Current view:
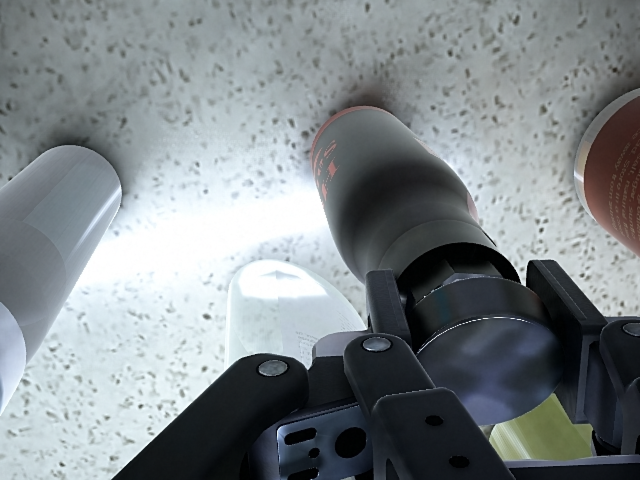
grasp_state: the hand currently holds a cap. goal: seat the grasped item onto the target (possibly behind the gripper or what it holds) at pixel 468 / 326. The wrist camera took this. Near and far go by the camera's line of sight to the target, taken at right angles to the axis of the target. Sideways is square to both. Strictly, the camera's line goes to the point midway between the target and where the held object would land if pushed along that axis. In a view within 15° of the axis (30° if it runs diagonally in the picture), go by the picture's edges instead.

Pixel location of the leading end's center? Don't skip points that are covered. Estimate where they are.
[473, 333]

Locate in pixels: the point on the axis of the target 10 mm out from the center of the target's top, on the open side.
[482, 348]

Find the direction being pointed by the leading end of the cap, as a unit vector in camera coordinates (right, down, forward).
[-0.02, -0.57, 0.82]

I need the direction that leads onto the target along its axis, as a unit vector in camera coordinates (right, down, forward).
[-0.09, -0.35, 0.93]

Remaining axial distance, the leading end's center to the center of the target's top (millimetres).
3.9 mm

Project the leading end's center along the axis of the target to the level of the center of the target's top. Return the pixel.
[468, 325]

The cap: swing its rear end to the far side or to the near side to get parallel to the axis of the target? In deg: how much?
10 degrees to the near side

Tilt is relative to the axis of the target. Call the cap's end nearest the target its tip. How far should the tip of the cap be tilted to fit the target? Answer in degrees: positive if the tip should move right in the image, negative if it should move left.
-11°

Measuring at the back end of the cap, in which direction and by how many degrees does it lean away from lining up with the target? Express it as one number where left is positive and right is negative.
+11°
